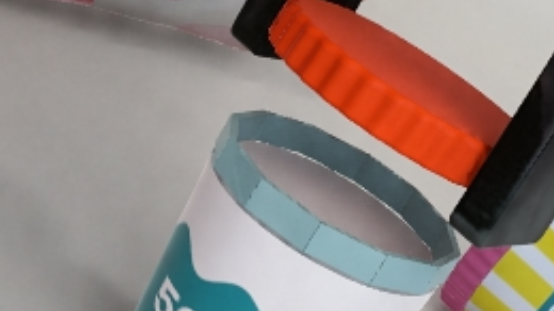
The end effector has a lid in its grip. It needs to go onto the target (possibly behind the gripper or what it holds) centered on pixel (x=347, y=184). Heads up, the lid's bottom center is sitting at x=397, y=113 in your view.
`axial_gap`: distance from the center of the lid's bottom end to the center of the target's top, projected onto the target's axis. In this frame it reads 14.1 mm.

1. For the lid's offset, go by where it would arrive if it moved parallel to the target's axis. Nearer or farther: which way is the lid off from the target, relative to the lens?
Farther
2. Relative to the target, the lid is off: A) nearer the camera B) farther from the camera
B
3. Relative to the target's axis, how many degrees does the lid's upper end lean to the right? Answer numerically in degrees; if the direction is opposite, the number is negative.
1.8
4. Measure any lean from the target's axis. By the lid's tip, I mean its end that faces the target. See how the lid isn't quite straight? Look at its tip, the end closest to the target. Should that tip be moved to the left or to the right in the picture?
Right
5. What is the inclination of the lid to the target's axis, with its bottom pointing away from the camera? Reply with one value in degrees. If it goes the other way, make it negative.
-2.6
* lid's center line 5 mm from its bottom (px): x=413, y=89
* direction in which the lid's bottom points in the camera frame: [-0.55, 0.82, 0.17]
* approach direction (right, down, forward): [-0.52, 0.82, 0.21]
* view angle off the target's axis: 72.2°
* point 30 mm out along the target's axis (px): x=438, y=37
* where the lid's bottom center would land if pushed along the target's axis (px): x=355, y=180
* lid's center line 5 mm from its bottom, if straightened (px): x=412, y=89
